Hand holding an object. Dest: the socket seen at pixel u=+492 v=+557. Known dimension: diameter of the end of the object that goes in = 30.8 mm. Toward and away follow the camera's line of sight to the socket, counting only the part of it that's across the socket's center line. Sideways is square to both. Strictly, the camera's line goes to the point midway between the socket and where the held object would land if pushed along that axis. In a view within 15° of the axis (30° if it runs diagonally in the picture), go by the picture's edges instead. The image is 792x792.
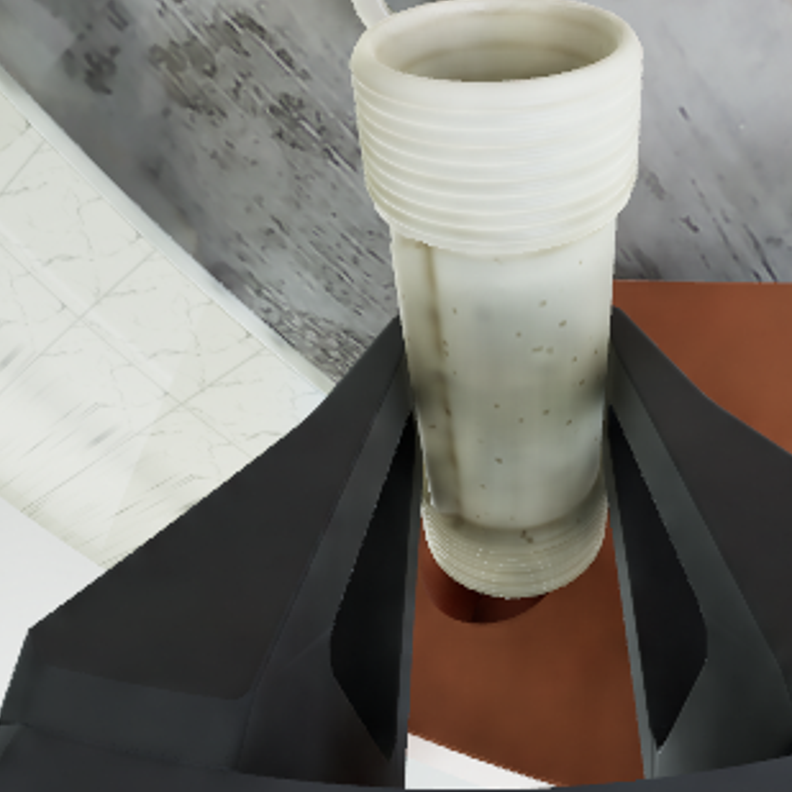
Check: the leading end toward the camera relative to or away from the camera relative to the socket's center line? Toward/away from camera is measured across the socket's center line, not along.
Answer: toward
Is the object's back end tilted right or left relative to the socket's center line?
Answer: right
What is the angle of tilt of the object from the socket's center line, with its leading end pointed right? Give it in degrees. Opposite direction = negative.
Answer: -14
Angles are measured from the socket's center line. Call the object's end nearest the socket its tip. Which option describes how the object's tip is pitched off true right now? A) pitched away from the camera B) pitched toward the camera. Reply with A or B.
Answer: A
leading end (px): [515, 526]
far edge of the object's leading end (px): [480, 465]
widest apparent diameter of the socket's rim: 151 px
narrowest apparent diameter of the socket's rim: 119 px
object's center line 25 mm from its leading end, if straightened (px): [467, 438]
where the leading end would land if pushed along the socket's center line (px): [562, 609]
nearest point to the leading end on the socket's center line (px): [438, 471]
